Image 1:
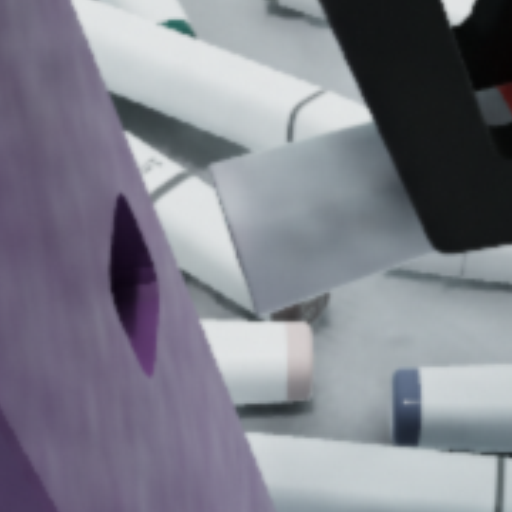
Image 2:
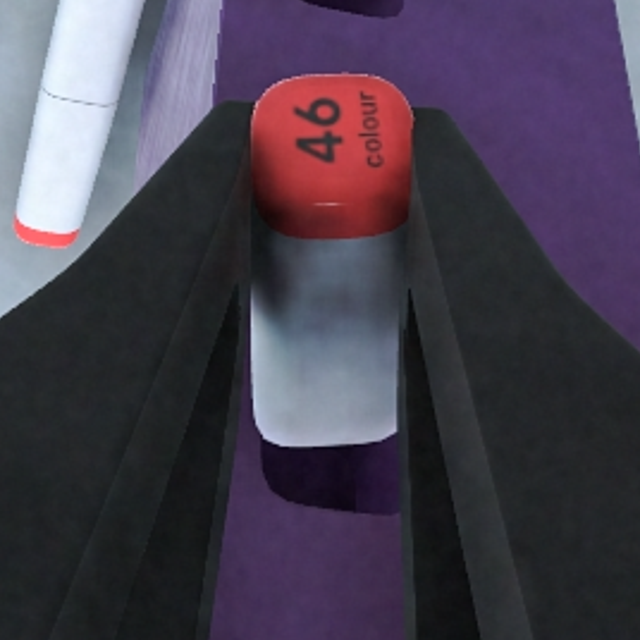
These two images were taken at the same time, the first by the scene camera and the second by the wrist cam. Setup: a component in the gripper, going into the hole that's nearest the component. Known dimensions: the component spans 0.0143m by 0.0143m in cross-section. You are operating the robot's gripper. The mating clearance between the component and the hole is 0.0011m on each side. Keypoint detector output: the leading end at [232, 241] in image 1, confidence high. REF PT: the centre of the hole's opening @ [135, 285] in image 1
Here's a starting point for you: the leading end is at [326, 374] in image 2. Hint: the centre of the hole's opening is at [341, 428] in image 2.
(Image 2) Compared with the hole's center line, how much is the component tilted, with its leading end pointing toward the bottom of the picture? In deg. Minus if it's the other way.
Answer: 2.3

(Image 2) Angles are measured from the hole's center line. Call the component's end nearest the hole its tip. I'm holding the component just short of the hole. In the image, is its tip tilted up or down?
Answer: Down

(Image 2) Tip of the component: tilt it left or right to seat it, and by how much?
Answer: Left by 14.7°

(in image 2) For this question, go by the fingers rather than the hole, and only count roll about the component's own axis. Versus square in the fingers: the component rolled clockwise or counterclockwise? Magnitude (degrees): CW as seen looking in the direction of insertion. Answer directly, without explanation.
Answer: counterclockwise, 6.4 degrees

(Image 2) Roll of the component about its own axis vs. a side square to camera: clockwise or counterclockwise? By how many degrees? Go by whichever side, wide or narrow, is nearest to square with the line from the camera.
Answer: counterclockwise, 5.4 degrees

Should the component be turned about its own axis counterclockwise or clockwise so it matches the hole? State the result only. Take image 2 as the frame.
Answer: clockwise

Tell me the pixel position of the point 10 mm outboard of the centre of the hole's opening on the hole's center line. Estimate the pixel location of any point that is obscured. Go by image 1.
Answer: [226, 271]

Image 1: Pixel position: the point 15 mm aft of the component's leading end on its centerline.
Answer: [363, 199]

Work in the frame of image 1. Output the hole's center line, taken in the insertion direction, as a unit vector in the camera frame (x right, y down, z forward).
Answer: [-0.99, 0.16, 0.07]

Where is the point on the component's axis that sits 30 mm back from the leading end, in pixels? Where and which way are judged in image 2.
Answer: [331, 187]

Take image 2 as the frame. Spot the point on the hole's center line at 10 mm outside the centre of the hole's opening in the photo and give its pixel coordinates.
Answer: [369, 384]

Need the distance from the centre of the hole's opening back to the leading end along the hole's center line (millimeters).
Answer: 10.4 mm

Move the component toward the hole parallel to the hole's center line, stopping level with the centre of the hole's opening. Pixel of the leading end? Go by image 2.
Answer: [298, 420]

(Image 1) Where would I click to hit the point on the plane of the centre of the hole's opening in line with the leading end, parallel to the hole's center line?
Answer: [138, 256]
